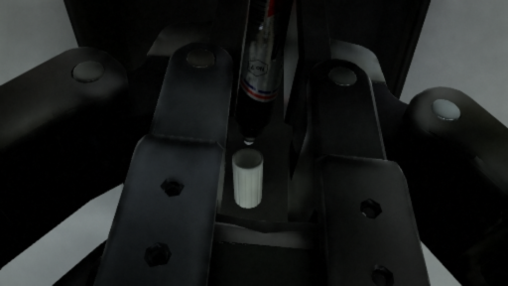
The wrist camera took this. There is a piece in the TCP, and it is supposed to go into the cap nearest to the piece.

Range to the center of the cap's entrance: 17.1 cm
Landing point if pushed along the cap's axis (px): (248, 157)
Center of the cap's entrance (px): (247, 157)
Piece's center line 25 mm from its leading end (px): (253, 107)
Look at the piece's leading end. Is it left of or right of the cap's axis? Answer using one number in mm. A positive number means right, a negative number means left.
0
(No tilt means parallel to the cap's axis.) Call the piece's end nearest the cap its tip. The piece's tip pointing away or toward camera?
away
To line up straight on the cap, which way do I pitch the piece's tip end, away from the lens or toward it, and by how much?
Toward the lens, 15°
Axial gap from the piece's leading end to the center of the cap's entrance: 8 mm
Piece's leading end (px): (248, 143)
